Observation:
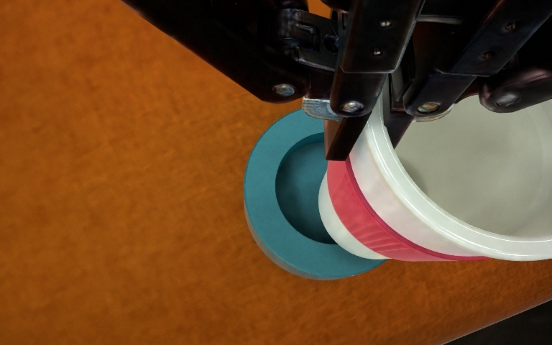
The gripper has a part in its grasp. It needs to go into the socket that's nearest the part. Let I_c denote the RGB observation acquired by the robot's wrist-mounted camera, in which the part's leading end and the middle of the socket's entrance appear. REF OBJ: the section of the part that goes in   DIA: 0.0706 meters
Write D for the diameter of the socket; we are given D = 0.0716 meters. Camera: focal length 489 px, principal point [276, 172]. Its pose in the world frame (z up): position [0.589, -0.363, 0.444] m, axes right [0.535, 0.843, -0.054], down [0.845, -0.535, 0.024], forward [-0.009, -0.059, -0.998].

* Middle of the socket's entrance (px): [332, 186]
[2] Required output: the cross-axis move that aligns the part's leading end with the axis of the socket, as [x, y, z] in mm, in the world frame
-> [-22.1, -14.9, -0.3]
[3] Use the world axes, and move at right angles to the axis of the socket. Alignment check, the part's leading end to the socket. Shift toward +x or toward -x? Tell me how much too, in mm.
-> 22.1 mm -x
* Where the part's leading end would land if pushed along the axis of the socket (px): [372, 203]
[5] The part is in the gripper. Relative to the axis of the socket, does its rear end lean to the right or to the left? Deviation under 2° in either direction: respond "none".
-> none
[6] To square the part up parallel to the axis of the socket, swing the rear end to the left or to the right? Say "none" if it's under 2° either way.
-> none
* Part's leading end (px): [373, 203]
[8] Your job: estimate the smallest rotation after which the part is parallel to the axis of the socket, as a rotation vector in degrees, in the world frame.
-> [0, -1, 0]
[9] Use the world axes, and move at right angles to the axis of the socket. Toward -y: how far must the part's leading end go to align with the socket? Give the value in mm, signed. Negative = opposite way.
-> 14.9
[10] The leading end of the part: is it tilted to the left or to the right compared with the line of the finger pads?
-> Left
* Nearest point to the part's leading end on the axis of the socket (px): [333, 185]
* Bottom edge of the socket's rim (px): [334, 244]
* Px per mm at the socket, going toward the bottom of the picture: 1.6
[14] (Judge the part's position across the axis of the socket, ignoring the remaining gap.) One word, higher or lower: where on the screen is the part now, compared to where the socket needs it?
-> lower
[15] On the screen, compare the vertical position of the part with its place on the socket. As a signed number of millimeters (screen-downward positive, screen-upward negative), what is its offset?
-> +10.7 mm
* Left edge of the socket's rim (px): [275, 185]
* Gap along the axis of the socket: 2.8 mm
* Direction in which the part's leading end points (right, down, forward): [-0.06, 0.24, 0.97]
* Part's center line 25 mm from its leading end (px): [384, 194]
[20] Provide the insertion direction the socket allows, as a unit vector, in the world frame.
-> [0.17, -0.24, -0.95]
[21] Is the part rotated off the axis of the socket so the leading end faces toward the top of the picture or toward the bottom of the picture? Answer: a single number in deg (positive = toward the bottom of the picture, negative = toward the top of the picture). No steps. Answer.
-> -1
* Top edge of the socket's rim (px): [331, 131]
